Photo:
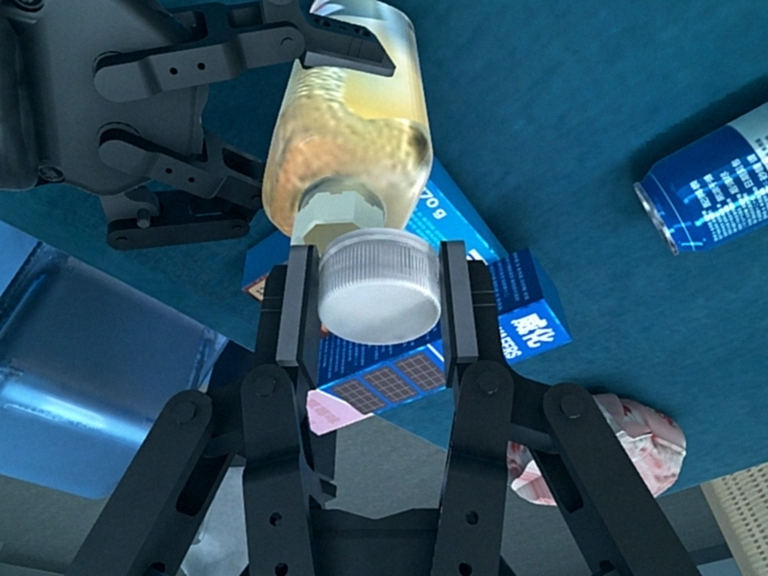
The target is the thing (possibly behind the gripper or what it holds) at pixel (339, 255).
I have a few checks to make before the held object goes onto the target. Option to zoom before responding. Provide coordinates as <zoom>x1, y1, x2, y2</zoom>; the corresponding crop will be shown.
<zoom>250, 140, 540, 430</zoom>
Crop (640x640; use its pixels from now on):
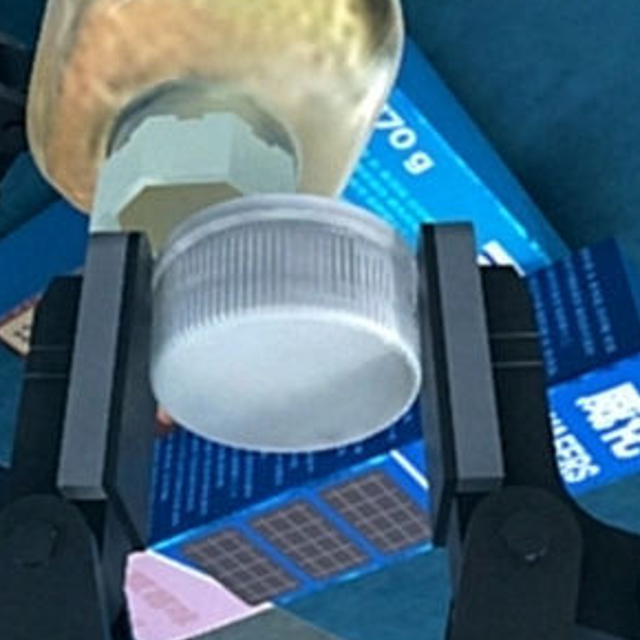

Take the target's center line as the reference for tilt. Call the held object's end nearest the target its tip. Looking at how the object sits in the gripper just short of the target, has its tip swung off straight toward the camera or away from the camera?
Its tip has swung 10° toward the camera.

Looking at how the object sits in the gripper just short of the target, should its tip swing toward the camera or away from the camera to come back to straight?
Its tip should swing 10° away from the camera.

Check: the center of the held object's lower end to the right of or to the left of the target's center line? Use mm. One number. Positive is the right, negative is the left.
12.5

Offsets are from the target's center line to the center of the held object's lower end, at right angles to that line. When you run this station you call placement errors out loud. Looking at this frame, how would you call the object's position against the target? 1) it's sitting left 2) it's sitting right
2

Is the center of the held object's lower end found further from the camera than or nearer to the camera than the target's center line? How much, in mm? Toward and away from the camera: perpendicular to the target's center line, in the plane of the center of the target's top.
2.3 mm nearer

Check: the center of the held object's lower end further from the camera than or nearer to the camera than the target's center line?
nearer
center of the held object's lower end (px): (285, 281)
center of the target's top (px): (197, 255)
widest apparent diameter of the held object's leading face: 266 px
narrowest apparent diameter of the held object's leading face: 162 px
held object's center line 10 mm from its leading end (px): (285, 340)
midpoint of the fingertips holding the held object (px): (284, 299)
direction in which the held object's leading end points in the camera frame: [-0.01, -0.82, 0.58]
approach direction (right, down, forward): [-0.02, -0.71, 0.71]
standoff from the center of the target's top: 7.4 mm
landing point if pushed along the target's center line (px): (285, 246)
